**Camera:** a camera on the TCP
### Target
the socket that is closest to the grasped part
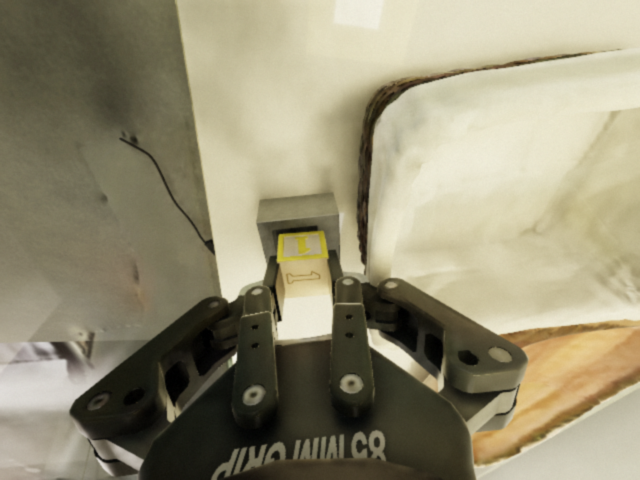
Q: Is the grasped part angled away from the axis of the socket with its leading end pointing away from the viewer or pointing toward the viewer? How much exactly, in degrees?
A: Away, 4 degrees

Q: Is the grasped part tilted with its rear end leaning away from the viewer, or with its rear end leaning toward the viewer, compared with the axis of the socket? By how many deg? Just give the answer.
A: Toward, 4 degrees

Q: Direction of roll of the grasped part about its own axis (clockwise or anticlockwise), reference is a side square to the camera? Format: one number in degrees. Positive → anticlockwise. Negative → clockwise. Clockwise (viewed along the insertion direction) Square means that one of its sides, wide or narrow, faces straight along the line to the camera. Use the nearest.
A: +2

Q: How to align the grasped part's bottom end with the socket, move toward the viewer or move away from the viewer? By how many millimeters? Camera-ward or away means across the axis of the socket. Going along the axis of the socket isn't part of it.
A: Toward, 2 mm

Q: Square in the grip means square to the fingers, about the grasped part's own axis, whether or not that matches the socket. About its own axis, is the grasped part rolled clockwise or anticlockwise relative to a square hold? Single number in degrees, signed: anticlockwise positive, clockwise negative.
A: -1

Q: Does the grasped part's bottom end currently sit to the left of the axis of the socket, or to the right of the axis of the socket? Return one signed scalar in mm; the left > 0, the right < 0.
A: -3
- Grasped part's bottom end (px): [302, 250]
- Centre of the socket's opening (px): [297, 246]
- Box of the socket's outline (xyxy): [271, 225, 321, 265]
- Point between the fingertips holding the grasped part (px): [304, 267]
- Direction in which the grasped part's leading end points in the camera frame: [-0.08, -0.55, 0.83]
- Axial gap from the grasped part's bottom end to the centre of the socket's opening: 3 mm
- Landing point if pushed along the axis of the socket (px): [302, 247]
